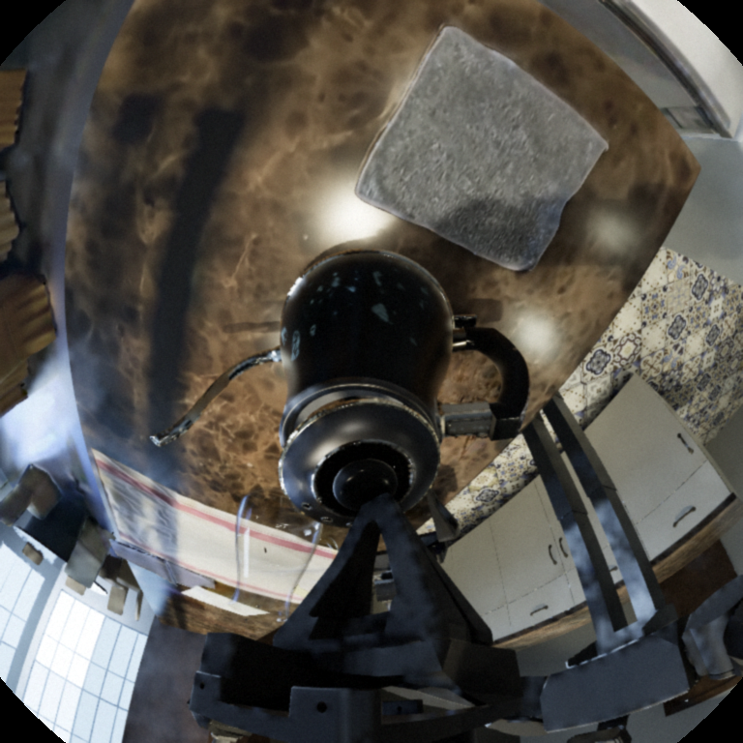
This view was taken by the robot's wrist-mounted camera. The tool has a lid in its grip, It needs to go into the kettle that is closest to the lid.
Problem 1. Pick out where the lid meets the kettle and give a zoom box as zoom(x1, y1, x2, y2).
zoom(200, 270, 470, 540)
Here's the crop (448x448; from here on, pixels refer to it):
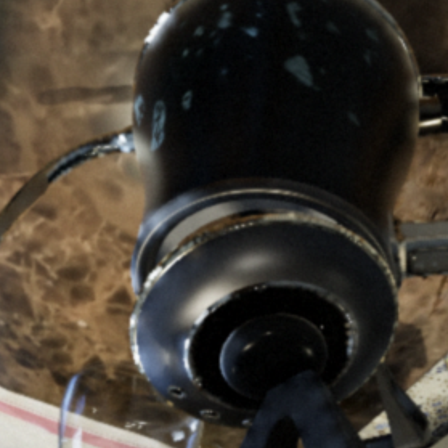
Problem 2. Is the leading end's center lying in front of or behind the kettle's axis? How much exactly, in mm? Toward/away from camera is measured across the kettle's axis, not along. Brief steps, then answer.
Leading end at (261, 308), kettle at (261, 295)
Gap along the axis ≈ 14.4 mm
Pushed straight in, it lands at (263, 276)
Its miss has a component of 19.9 px toward the viewer
Scale that way ≈ 2.08 px/mm
Offset = 19.9 / 2.08 = 9.6 mm
Answer: 9.6 mm in front
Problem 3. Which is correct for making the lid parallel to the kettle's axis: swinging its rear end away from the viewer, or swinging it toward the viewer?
away
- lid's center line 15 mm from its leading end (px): (269, 338)
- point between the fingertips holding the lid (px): (294, 380)
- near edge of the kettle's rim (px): (269, 196)
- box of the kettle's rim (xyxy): [139, 196, 384, 368]
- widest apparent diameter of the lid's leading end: 224 px
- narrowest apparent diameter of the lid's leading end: 178 px
